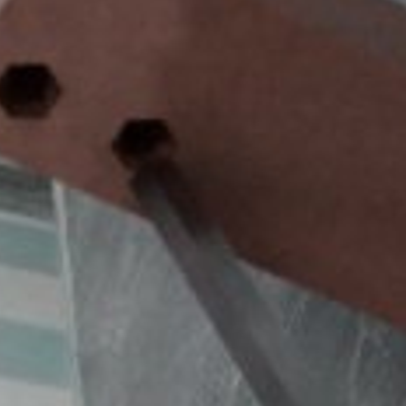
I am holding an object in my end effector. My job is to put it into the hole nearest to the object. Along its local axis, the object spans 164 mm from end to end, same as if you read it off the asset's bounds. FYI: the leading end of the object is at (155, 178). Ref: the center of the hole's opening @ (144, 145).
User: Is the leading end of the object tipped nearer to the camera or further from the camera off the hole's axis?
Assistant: Nearer
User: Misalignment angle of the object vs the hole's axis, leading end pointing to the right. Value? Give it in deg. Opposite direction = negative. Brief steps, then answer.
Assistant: Leading end at (155, 178)
20 mm back along its center line: (236, 308)
If it were straight, that would be at (181, 311)
The difference has a component of 55.6 px to the right
At about 12.4 px/mm, that's 55.6 / 12.4 = 4.5 mm
Its tail end leans asin(4.5 / 20) = 13° that way, so its leading end points to the left
=> -13
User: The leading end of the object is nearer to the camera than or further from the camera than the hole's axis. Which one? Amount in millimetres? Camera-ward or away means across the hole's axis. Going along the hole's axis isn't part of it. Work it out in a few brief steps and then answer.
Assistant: Leading end at (155, 178), hole at (144, 145)
Gap along the axis ≈ 2.5 mm
Pushed straight in, it lands at (152, 164)
Its miss has a component of 20.9 px further from the camera
Scale that way ≈ 8.97 px/mm
Offset = 20.9 / 8.97 = 2.3 mm
=> 2.3 mm further
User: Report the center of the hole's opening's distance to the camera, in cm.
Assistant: 13.3 cm
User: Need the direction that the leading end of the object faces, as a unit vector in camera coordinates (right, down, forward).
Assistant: [-0.47, -0.46, 0.76]
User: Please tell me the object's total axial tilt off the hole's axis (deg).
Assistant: 14
